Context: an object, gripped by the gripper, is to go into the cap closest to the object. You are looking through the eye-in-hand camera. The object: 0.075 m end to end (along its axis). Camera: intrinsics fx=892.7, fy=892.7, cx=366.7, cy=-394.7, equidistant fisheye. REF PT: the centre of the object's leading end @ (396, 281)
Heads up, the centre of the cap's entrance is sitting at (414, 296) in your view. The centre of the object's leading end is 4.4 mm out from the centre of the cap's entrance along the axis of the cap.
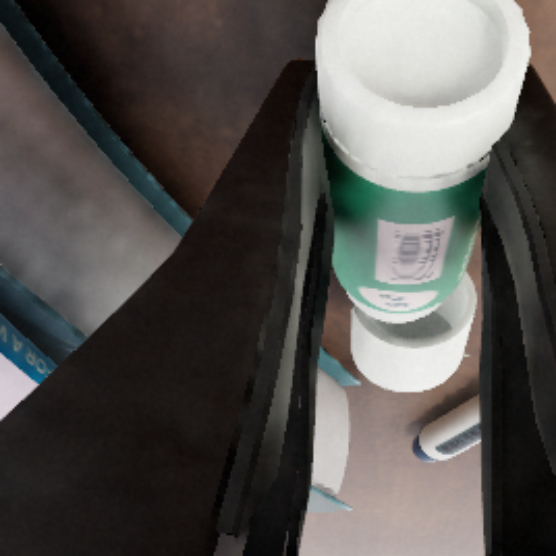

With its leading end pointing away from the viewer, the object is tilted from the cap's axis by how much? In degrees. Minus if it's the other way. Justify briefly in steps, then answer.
Leading end at (396, 281)
50 mm back along its center line: (411, 154)
If it were straight, that would be at (415, 82)
The difference has a component of 66.1 px toward the viewer
At about 6.5 px/mm, that's 66.1 / 6.5 = 10.2 mm
Its tail end leans asin(10.2 / 50) = 12° that way, so its leading end points away from the viewer
Final answer: +12

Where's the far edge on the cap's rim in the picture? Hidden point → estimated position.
(419, 254)

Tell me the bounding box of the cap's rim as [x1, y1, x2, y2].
[361, 255, 467, 339]

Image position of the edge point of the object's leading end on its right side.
(445, 285)

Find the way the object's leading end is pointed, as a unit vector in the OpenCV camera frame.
[-0.01, 0.87, 0.49]

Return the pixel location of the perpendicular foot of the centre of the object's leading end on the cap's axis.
(416, 284)

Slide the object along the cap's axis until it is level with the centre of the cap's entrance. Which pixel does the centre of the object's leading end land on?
(395, 293)
